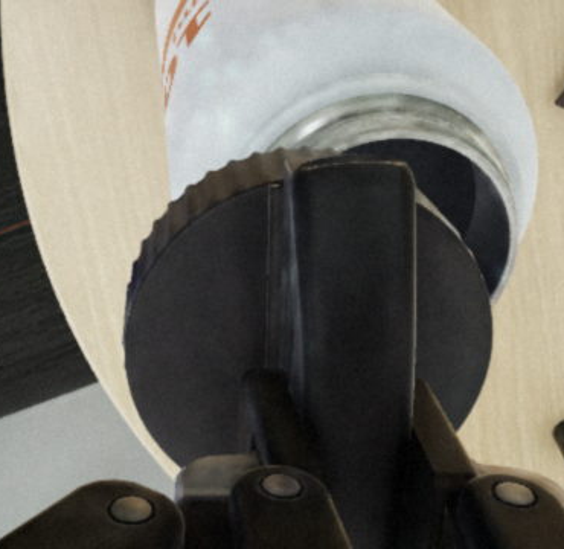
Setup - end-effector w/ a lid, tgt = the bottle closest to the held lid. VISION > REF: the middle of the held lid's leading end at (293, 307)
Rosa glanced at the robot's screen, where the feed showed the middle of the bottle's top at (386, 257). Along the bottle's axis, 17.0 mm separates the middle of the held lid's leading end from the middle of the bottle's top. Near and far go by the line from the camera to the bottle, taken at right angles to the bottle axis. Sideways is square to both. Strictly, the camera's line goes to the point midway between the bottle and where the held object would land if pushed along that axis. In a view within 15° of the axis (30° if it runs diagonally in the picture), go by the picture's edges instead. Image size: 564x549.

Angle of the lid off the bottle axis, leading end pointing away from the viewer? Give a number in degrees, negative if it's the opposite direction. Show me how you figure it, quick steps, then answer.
If it were straight, the lid would be seen about 31° from end-on
It's seen about 25° from end-on
Its rear end leans 31 - 25 = 6° toward the viewer, so its leading end points away from the viewer
=> +6
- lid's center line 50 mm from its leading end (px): (335, 435)
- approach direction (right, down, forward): [-0.04, -0.47, 0.88]
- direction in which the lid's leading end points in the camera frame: [-0.02, -0.37, 0.93]
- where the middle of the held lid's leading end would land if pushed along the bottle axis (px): (282, 268)
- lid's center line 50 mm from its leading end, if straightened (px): (338, 463)
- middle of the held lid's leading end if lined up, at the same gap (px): (405, 295)
